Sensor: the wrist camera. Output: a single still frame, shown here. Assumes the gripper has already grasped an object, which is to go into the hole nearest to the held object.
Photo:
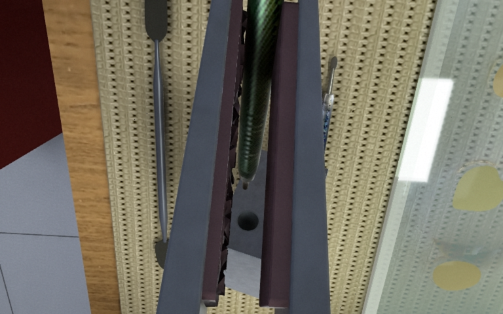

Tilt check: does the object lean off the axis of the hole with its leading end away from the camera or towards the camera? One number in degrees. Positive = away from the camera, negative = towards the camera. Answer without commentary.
+1
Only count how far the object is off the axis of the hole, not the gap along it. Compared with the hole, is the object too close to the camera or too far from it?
Too close
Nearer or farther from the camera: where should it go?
farther
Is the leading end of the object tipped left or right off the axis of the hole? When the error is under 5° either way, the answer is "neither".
neither
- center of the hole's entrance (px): [248, 220]
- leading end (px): [245, 188]
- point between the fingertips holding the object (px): [261, 29]
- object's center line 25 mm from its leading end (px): [249, 143]
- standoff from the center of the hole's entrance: 34.0 mm
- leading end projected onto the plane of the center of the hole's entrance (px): [242, 232]
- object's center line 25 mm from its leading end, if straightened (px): [247, 142]
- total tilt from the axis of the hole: 1°
